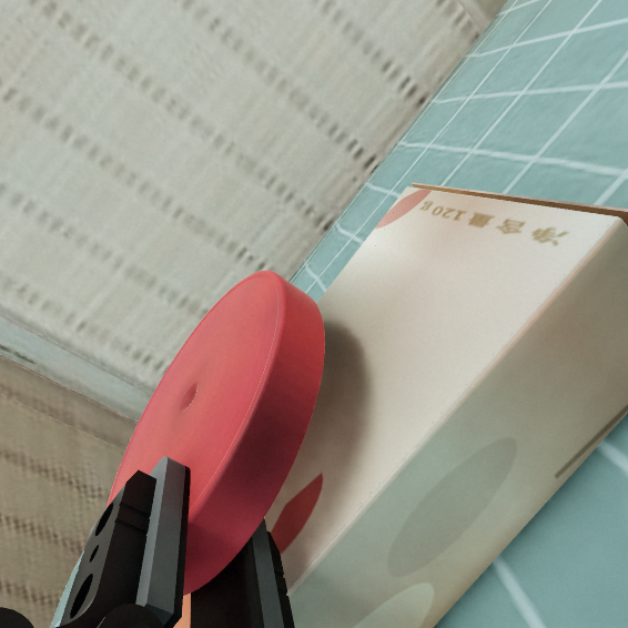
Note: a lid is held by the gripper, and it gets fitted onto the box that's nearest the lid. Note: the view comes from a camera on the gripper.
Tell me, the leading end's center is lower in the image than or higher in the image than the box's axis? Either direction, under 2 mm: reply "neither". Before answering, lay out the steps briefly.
Leading end at [226, 417], box at [264, 456]
Gap along the axis ≈ 18.9 mm
Pushed straight on, it lands at [271, 440]
Its miss has a component of 16.8 px toward the top of the picture
Scale that way ≈ 3.13 px/mm
Offset = 16.8 / 3.13 = 5.4 mm
=> higher

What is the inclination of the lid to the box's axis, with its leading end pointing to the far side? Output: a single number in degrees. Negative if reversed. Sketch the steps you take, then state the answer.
Leading end at [226, 417]
10 mm back along its center line: [201, 403]
If it were straight, that would be at [201, 403]
The difference has a component of 0.3 px to the far side
At about 1.06 px/mm, that's 0.3 / 1.06 = 0.3 mm
Its tail end leans asin(0.3 / 10) = 2° that way, so its leading end points to the near side
=> -2

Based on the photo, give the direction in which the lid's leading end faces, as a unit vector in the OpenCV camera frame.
[0.79, 0.54, 0.30]
